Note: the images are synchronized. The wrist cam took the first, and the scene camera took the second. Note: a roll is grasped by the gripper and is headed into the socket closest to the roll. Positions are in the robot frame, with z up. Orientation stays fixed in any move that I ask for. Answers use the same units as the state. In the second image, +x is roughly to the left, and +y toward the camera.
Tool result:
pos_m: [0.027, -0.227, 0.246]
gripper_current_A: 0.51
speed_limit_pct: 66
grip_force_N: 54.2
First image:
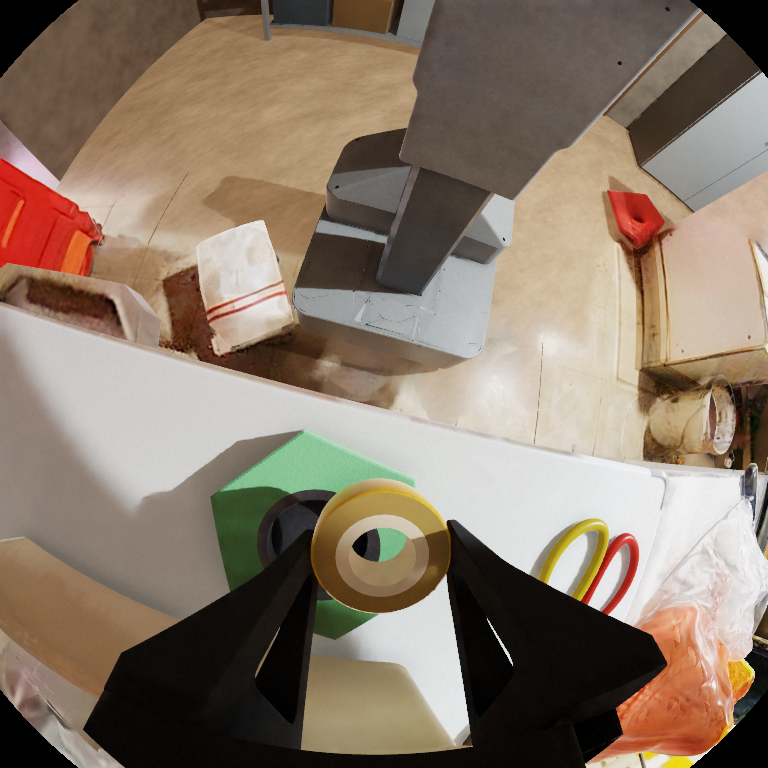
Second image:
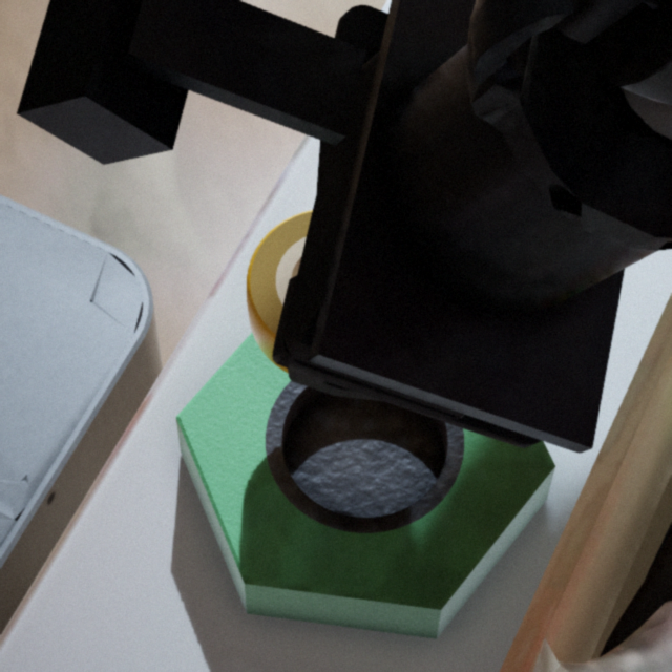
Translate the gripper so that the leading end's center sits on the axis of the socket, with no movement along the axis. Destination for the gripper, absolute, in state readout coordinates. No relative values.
[0.017, -0.202, 0.246]
